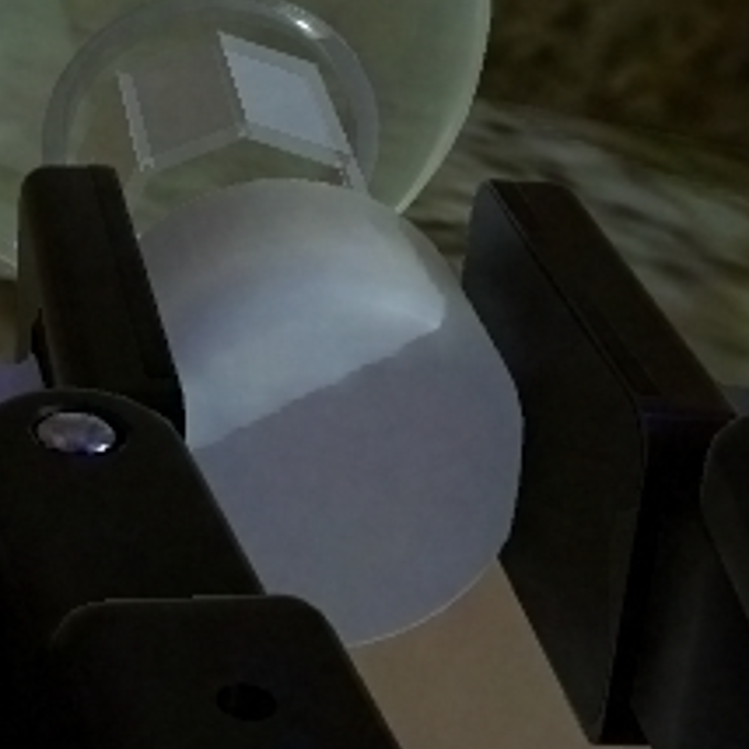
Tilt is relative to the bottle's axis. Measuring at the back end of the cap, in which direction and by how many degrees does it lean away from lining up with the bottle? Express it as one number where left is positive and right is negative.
-2°

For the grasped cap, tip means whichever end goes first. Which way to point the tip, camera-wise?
Toward the camera.

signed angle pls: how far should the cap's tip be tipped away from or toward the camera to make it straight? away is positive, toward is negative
-9°

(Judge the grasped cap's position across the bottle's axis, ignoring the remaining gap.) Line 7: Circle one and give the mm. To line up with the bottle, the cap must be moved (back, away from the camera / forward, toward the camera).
Forward, toward the camera, 1.6 mm

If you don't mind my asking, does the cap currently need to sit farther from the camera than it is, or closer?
closer

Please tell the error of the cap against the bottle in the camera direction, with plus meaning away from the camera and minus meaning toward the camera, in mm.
+1.6 mm
